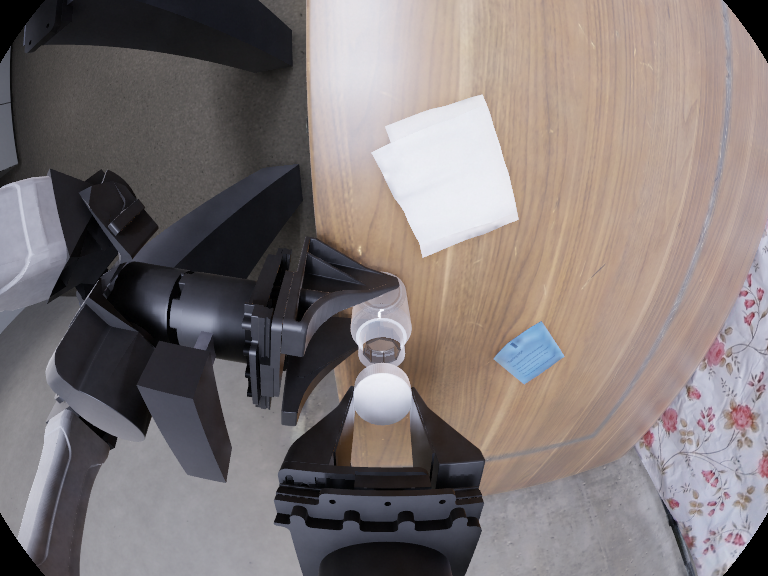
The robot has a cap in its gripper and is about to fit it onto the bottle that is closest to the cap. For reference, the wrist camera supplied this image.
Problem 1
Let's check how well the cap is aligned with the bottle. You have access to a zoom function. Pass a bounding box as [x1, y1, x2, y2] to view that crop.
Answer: [310, 300, 440, 430]
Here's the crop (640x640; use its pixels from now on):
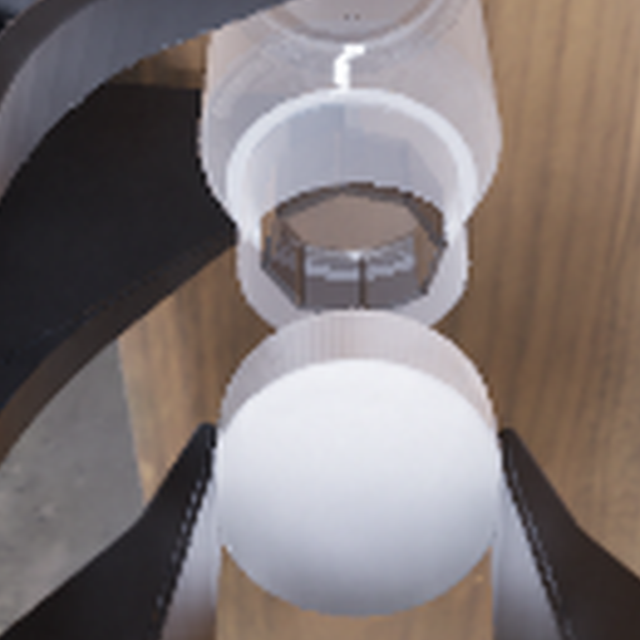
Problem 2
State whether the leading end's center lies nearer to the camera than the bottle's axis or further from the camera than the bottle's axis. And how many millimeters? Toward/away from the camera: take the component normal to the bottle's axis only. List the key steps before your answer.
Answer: Leading end at (356, 435), bottle at (353, 257)
Gap along the axis ≈ 21.7 mm
Pushed straight on, it lands at (352, 320)
Its miss has a component of 63.2 px further from the camera
Scale that way ≈ 4.92 px/mm
Offset = 63.2 / 4.92 = 12.8 mm
Answer: 12.8 mm further
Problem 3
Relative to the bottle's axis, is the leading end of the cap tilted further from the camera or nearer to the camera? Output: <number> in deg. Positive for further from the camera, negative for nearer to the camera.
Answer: 26
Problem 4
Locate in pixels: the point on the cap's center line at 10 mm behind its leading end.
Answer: (356, 468)
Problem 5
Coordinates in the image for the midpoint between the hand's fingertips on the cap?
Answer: (364, 467)
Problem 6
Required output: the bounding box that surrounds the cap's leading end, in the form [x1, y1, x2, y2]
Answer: [218, 308, 493, 553]
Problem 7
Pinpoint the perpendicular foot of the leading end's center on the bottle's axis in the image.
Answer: (357, 373)
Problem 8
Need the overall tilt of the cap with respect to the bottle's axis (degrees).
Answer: 26
